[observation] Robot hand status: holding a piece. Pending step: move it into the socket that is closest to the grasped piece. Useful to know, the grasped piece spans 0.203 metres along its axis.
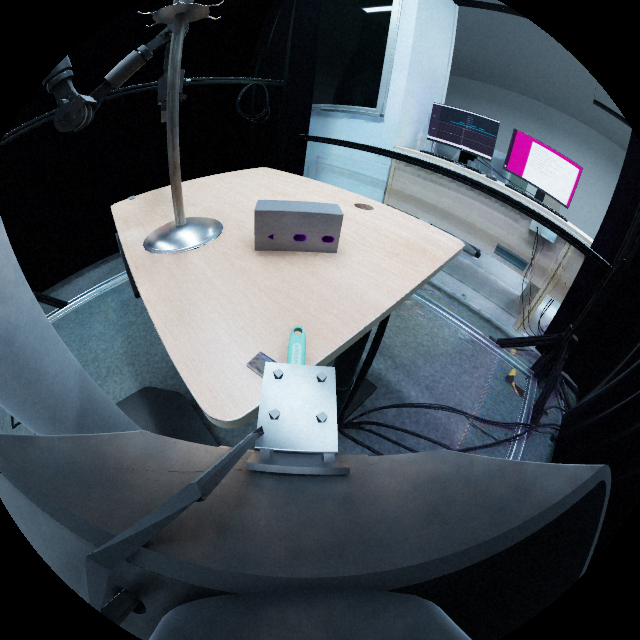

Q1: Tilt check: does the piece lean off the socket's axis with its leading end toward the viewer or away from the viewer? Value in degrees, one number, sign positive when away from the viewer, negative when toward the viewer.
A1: -8
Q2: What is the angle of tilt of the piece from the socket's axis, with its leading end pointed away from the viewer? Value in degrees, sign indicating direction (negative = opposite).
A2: -8
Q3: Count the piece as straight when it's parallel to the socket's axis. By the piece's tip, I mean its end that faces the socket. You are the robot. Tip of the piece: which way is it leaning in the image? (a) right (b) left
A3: a
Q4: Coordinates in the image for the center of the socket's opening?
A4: (299, 237)
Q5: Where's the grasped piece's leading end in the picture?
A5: (298, 325)
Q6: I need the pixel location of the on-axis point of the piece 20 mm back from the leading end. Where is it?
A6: (297, 344)
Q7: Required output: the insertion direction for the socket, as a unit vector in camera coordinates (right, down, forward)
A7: [-0.11, -0.70, 0.71]
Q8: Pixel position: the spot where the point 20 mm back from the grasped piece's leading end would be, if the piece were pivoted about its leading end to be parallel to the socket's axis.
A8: (299, 342)
